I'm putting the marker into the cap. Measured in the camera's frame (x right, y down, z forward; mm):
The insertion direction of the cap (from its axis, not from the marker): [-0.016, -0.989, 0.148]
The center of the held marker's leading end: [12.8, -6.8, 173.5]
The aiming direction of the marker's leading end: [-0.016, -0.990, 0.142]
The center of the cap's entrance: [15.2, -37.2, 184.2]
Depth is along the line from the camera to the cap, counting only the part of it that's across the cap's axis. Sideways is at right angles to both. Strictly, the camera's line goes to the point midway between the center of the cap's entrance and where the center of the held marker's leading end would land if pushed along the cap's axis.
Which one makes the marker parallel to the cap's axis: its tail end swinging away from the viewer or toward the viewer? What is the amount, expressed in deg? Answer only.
0°
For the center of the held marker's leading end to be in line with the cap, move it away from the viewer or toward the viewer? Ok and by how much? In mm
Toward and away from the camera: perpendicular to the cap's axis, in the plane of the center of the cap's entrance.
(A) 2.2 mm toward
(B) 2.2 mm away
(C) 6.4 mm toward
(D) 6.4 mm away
D
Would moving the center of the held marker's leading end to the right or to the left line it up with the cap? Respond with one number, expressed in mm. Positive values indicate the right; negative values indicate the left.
2.3
